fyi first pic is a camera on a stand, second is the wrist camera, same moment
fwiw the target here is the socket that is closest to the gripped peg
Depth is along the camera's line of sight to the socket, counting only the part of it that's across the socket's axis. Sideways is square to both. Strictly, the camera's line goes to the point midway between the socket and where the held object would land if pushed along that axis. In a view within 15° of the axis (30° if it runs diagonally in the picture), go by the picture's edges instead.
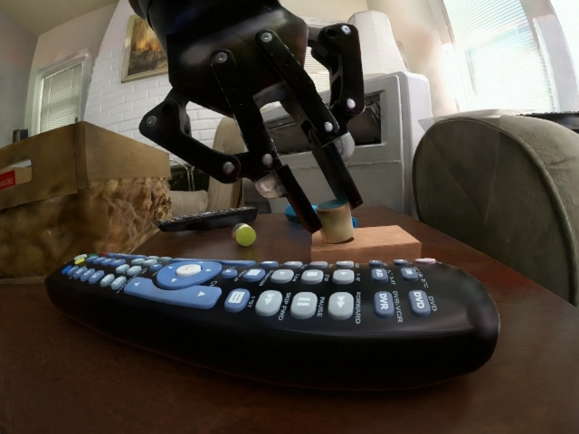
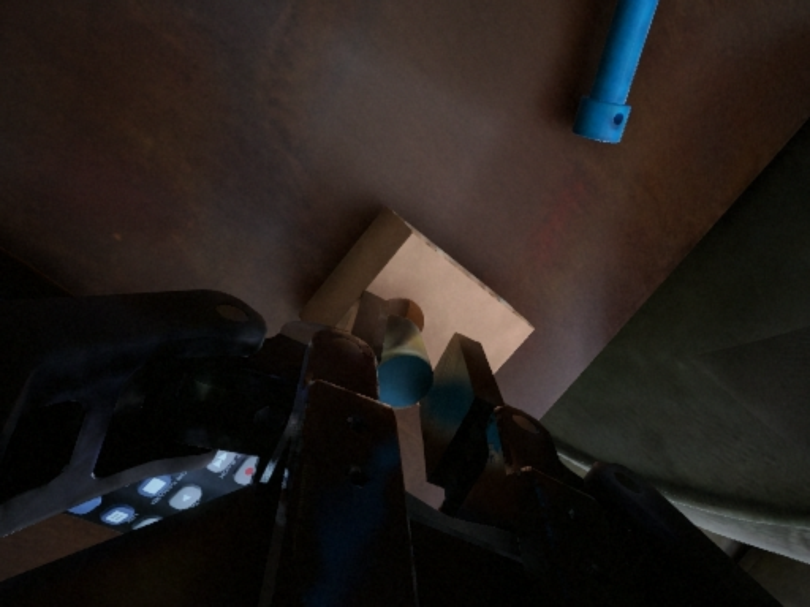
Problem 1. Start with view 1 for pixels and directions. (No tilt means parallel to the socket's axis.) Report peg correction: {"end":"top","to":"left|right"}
{"end":"top","to":"right"}
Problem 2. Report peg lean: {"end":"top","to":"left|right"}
{"end":"top","to":"left"}
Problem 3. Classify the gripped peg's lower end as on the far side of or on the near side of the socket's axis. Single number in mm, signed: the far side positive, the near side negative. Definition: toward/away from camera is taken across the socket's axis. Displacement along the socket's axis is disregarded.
-3.3
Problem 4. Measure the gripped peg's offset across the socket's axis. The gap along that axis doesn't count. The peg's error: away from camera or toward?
Toward the camera.
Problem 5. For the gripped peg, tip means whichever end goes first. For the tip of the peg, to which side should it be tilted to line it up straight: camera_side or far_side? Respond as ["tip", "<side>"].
["tip", "camera_side"]
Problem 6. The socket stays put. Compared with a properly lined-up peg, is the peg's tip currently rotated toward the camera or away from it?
The tip is rotated 9° away from the camera.
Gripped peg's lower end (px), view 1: [338, 236]
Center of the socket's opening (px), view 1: [337, 239]
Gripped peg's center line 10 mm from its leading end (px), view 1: [334, 219]
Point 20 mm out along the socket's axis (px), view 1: [336, 204]
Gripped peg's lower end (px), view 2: [388, 341]
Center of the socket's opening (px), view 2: [393, 327]
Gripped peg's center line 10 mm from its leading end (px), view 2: [394, 362]
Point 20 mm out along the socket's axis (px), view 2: [420, 368]
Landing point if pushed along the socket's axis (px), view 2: [385, 336]
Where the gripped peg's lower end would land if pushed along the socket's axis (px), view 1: [338, 240]
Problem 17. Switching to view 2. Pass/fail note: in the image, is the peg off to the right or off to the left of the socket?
Off to the left
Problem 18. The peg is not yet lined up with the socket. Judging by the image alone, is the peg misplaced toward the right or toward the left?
Toward the left
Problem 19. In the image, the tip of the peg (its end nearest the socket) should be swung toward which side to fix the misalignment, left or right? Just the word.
left
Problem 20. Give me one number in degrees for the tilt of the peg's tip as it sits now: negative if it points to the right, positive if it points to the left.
-11°
